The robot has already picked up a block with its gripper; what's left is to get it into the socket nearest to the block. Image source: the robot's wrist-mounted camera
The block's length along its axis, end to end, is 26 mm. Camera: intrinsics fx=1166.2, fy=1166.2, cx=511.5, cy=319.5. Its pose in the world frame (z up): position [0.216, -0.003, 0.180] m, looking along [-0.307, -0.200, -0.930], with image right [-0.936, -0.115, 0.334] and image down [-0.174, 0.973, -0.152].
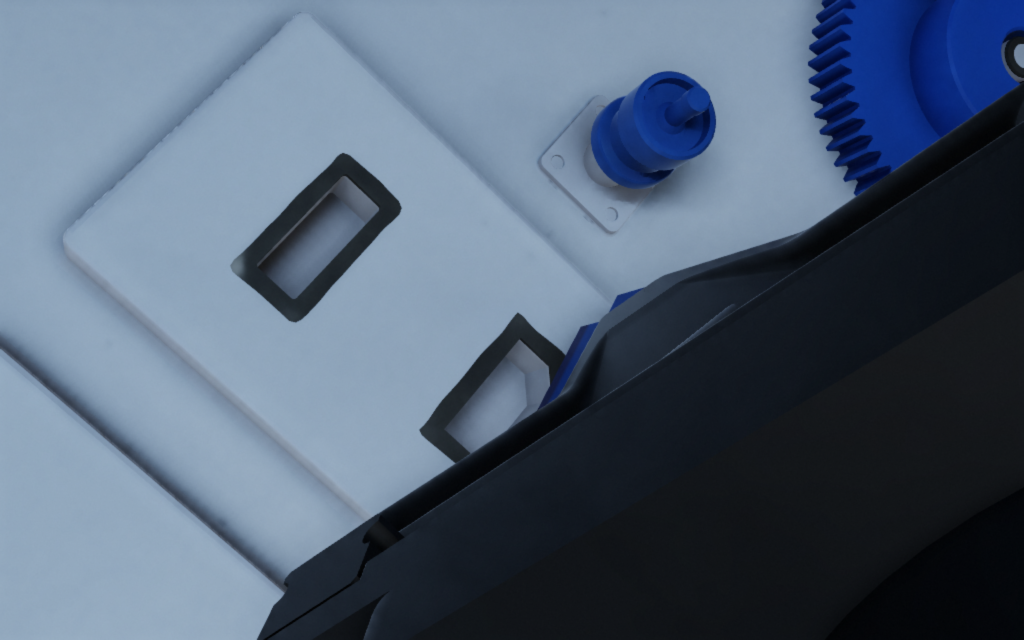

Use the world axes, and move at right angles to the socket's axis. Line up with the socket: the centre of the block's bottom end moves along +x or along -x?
+x
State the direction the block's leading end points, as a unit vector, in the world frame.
[0.20, 0.04, -0.98]
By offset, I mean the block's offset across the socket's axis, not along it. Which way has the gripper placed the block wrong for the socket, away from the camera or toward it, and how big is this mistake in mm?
Away from the camera, 10.0 mm.
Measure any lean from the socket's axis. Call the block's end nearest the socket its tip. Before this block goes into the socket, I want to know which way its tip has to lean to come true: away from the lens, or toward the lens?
Away from the lens
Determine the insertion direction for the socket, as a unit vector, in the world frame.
[0.00, 0.00, -1.00]
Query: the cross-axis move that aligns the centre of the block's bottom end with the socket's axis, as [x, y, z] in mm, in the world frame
[9.1, 4.0, 0.0]
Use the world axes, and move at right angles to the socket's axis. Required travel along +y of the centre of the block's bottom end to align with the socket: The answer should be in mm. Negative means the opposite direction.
4.0
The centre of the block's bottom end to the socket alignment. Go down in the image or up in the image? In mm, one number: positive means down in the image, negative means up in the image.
0.3
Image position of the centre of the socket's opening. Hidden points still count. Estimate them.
(506, 405)
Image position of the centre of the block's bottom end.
(576, 385)
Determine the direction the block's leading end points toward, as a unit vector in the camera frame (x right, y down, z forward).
[-0.52, 0.16, 0.84]
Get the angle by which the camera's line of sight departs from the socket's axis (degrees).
20°
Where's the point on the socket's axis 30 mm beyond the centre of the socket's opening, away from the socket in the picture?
(585, 385)
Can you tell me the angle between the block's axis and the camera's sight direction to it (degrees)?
35°
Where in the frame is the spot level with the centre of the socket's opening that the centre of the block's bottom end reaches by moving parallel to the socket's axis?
(566, 388)
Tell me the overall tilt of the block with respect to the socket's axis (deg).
12°
